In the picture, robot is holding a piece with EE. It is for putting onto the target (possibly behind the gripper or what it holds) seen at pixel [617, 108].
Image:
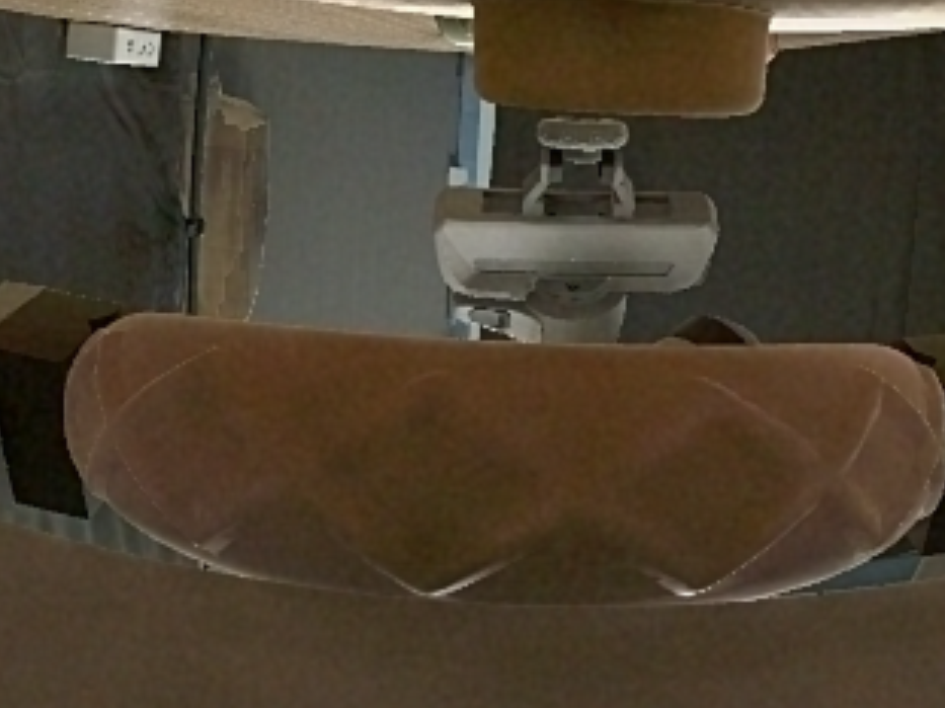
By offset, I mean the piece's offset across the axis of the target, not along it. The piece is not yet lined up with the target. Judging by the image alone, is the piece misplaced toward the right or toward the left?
Toward the left
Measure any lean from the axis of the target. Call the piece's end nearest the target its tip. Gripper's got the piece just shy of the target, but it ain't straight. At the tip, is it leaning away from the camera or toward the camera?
Away
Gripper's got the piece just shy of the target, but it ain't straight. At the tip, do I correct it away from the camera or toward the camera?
Toward
